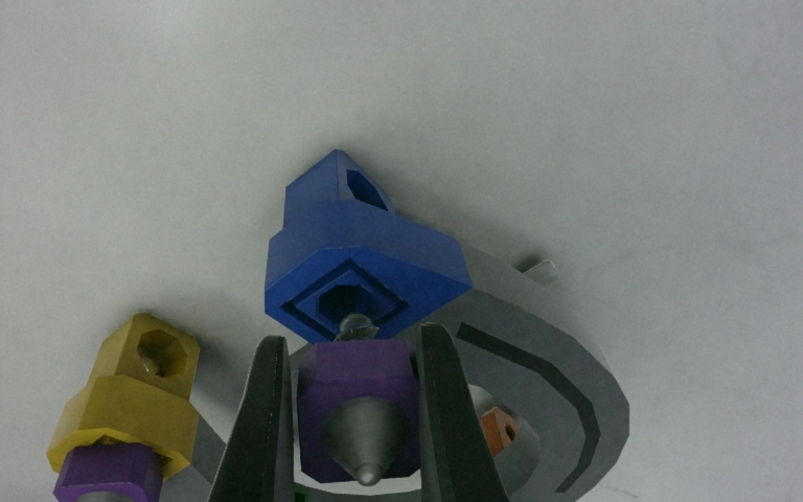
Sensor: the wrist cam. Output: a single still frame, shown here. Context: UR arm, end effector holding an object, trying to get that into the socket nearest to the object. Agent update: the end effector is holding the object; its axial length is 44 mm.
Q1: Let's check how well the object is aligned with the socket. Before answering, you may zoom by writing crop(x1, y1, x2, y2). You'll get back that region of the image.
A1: crop(210, 252, 460, 502)
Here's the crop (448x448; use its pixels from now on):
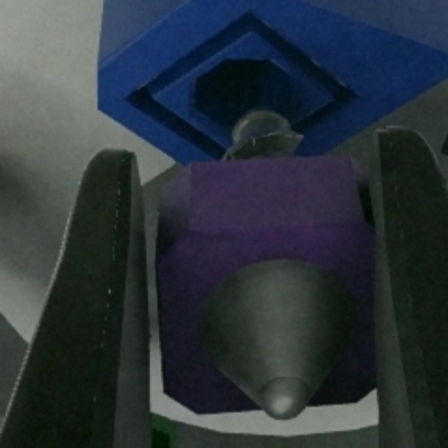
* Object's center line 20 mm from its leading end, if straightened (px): x=271, y=266
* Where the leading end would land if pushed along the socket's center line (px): x=260, y=112
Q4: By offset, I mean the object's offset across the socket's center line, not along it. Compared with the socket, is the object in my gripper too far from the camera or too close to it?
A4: It's too far from the camera.
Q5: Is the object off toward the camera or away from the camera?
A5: away from the camera
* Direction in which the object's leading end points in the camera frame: [-0.12, -0.41, 0.91]
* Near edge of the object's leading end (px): x=259, y=101
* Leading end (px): x=261, y=124
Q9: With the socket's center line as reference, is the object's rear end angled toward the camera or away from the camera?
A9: Toward
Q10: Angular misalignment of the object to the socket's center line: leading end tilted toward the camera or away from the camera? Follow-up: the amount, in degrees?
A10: 17° away
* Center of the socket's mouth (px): x=245, y=99
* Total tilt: 17°
